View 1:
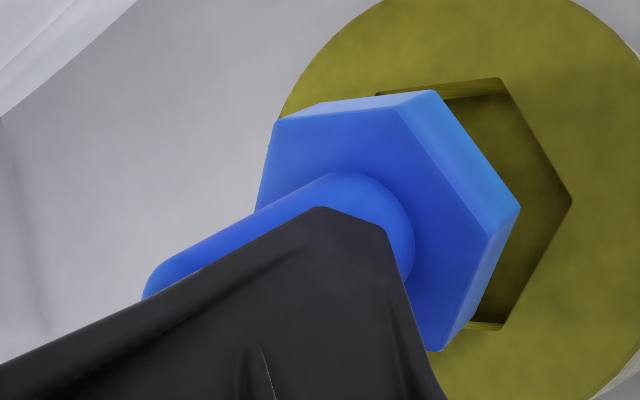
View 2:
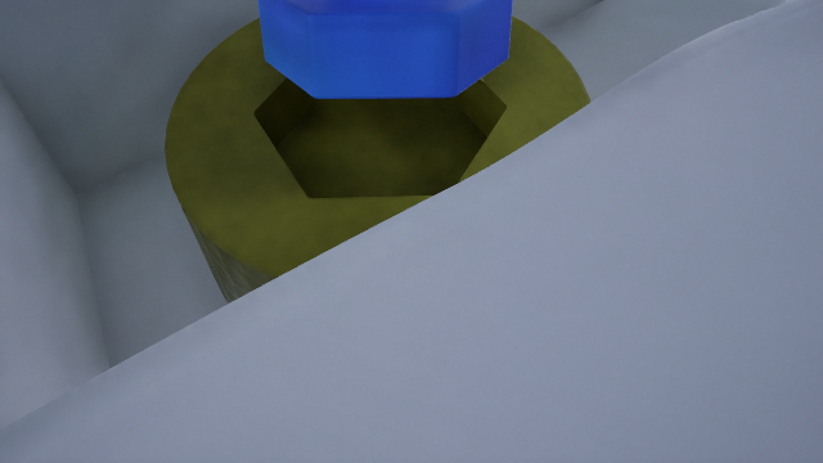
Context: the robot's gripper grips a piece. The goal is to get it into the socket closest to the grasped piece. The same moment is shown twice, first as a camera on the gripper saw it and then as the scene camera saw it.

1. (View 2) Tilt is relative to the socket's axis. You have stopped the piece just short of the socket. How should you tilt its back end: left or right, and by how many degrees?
Left, 2°
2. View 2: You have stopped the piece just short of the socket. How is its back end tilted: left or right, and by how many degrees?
Right, 2°
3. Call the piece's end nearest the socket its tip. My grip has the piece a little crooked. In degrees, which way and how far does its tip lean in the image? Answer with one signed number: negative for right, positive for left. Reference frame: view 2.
2°
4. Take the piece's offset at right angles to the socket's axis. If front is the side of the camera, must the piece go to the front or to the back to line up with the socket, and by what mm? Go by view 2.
To the front, 1 mm.
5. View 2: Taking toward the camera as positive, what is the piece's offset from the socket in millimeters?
-1 mm
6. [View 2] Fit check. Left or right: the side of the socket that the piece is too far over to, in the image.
Right
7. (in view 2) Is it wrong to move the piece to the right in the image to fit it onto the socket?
Yes
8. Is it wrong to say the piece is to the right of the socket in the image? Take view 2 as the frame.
No
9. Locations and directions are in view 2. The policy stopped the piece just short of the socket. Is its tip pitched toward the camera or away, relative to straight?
Its tip is pitched toward the camera.
